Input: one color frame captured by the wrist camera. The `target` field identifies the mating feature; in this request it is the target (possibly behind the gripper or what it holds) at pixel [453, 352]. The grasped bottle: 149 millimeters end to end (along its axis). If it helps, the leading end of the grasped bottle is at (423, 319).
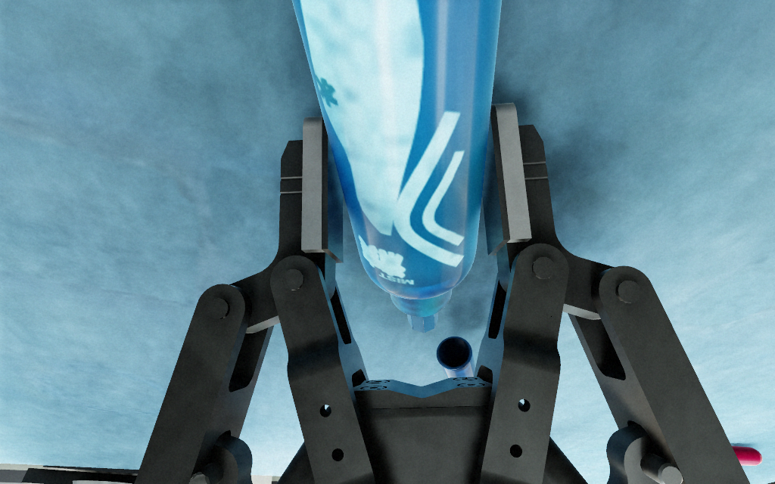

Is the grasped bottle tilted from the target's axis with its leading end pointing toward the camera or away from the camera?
Away
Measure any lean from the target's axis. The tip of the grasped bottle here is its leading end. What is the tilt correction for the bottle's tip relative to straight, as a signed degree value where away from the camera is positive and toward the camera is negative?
-3°
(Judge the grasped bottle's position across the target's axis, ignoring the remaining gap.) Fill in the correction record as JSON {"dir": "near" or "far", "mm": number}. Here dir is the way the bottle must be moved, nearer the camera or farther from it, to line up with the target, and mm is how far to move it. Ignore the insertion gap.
{"dir": "near", "mm": 4.8}
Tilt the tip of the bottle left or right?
Right
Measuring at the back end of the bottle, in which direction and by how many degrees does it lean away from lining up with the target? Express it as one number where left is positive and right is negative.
-9°
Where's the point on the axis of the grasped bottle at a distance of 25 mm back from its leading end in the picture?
(420, 289)
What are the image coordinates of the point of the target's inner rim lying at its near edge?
(459, 365)
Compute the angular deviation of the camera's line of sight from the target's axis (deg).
26
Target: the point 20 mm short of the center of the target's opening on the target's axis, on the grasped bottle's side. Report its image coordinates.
(447, 333)
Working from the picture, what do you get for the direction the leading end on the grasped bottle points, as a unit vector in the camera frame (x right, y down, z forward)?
[0.11, 0.63, 0.77]
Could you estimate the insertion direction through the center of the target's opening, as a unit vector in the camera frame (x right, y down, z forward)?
[0.27, 0.63, 0.73]
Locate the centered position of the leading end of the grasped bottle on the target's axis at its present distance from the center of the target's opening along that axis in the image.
(443, 321)
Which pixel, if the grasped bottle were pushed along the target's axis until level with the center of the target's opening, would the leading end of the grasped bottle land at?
(435, 349)
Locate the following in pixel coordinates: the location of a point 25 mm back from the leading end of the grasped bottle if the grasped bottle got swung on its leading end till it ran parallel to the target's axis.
(410, 289)
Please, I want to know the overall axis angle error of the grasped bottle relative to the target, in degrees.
9
